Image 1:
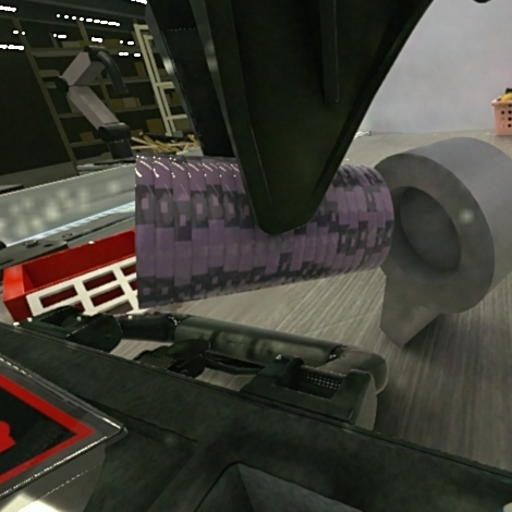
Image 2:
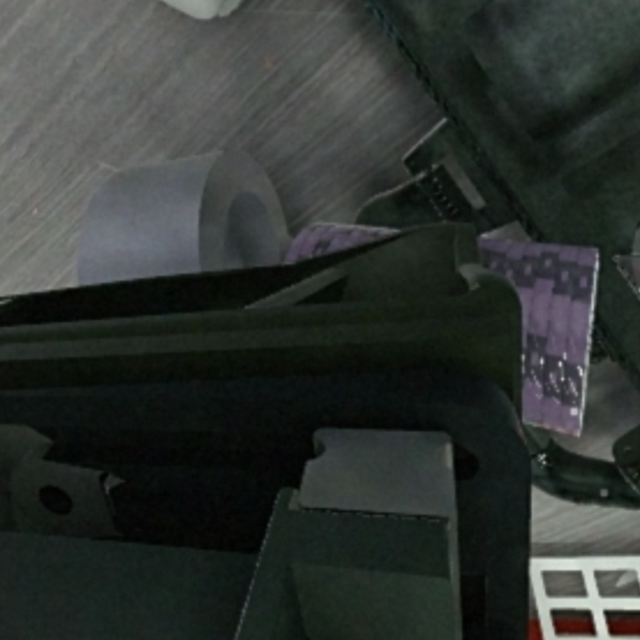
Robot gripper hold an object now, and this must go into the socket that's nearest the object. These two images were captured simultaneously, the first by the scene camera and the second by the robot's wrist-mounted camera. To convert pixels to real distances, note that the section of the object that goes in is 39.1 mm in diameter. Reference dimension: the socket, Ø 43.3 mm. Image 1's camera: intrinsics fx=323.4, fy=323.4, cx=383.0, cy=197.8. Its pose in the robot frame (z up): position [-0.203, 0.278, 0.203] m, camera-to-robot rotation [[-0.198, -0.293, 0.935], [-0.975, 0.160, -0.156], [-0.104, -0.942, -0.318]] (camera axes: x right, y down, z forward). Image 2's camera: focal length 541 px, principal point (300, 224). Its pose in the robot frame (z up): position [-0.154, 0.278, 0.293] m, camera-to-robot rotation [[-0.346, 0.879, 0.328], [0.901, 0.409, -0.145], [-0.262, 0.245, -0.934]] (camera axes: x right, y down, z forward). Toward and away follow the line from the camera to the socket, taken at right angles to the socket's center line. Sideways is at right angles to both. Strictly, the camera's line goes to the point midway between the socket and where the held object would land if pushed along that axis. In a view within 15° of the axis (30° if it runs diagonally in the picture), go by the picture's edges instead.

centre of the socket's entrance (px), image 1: (415, 236)
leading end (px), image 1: (362, 217)
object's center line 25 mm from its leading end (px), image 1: (297, 221)
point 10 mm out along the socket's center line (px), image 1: (398, 246)
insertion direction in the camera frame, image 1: [0.71, -0.29, 0.64]
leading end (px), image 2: (313, 293)
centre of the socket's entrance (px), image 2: (256, 261)
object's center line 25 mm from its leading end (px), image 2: (400, 308)
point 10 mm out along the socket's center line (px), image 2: (287, 257)
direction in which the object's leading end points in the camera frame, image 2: [-0.86, -0.08, 0.50]
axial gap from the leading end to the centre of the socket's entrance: 20.4 mm
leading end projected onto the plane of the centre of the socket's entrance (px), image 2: (244, 300)
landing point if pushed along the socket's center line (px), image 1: (399, 201)
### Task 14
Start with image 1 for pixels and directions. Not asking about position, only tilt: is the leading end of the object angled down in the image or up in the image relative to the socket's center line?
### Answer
down
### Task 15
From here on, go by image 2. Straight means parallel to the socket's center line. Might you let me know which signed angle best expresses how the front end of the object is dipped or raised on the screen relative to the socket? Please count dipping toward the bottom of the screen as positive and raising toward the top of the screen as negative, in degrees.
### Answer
-12.9°
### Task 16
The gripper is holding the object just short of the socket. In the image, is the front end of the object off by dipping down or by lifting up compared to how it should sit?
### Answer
up
